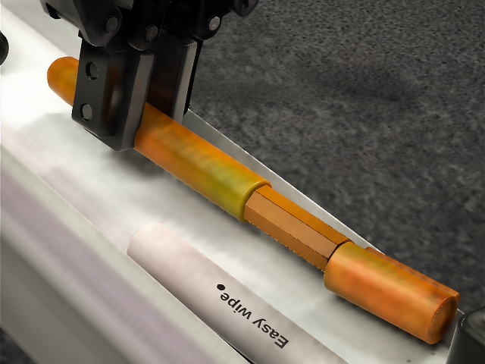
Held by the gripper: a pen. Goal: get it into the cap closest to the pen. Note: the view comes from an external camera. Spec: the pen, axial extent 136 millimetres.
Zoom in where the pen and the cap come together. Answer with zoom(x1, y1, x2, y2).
zoom(200, 150, 380, 330)
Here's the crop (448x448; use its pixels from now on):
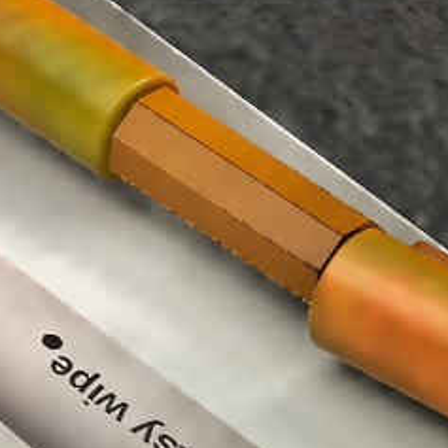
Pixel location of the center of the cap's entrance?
(347, 288)
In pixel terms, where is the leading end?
(349, 268)
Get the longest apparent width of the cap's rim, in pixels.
120
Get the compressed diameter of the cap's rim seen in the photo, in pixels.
53
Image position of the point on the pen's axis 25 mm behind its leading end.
(204, 172)
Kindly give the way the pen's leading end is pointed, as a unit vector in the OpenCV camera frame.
[0.71, 0.46, -0.53]
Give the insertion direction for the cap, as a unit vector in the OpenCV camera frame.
[0.76, 0.39, -0.52]
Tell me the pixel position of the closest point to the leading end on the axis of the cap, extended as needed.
(333, 280)
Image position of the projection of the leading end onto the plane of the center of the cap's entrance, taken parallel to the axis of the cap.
(364, 276)
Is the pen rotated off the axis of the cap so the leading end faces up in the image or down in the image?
Down
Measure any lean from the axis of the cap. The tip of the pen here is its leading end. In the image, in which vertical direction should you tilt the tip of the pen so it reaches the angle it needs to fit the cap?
Up
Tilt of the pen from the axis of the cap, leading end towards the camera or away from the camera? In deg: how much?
1° towards
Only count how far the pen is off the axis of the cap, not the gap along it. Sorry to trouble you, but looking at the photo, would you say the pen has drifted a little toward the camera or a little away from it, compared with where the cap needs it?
away
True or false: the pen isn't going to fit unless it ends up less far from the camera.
True
